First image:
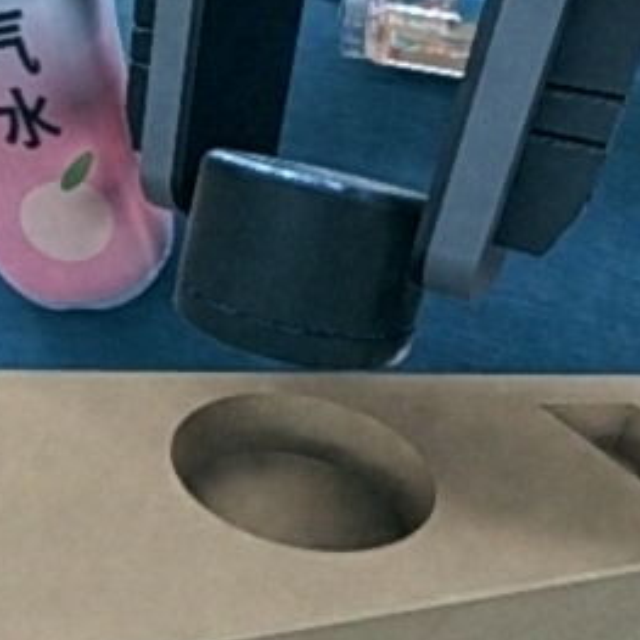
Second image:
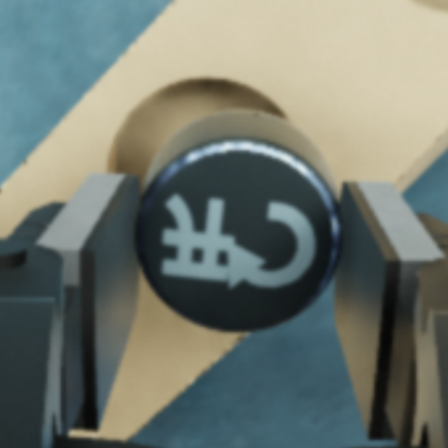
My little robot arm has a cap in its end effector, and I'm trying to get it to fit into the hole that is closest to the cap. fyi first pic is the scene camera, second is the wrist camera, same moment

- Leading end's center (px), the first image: (292, 321)
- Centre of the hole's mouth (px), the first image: (304, 456)
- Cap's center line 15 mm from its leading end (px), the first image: (317, 206)
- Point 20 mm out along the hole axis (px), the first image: (334, 321)
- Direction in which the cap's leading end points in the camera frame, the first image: [-0.21, 0.92, 0.32]
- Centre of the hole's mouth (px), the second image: (207, 178)
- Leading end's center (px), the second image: (239, 203)
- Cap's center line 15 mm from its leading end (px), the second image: (239, 233)
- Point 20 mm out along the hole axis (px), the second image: (203, 204)
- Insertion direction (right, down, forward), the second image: [0.03, -0.06, 1.00]
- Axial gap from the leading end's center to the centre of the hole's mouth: 18.0 mm
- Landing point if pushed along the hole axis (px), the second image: (238, 179)
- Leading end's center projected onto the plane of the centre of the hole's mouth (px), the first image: (269, 440)
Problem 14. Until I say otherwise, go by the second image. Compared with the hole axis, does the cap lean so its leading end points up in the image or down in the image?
Up
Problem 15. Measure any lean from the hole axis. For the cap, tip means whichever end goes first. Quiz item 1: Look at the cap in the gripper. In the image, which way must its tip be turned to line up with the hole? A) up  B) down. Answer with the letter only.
B
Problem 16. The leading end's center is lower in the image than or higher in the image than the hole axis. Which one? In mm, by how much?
Lower, 0.2 mm
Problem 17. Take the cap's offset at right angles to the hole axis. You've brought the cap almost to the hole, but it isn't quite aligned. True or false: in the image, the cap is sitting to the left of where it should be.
False
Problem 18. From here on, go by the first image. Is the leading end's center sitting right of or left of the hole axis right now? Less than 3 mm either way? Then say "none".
Left
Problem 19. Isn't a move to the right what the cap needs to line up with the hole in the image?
Yes
